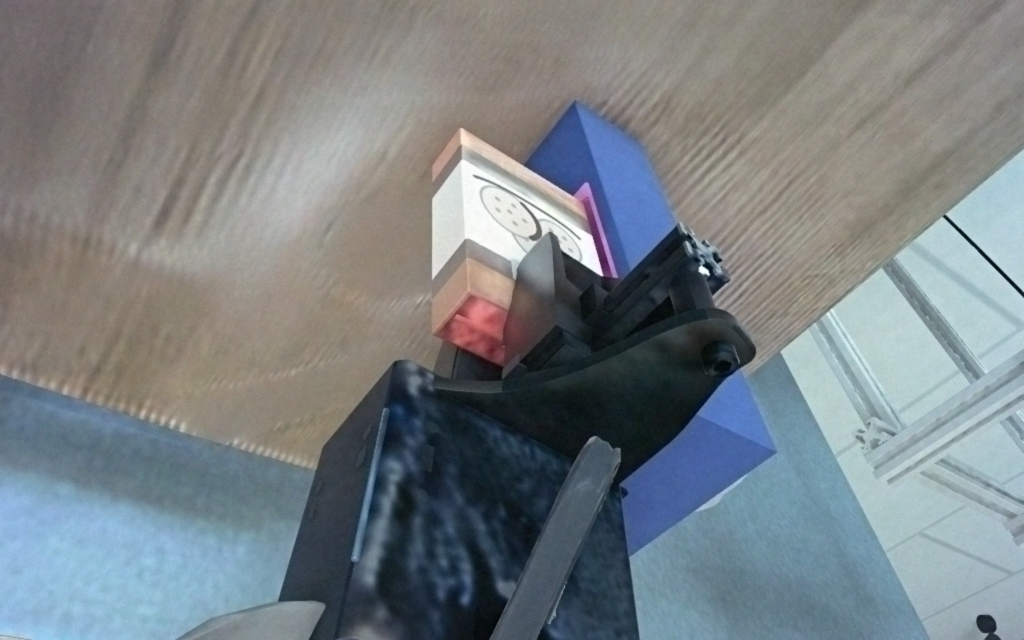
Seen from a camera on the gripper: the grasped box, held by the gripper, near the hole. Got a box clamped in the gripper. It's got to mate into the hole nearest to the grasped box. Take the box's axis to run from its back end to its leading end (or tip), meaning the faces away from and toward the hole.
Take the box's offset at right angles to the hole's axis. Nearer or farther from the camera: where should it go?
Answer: farther
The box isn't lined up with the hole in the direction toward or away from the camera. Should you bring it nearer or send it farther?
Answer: Farther
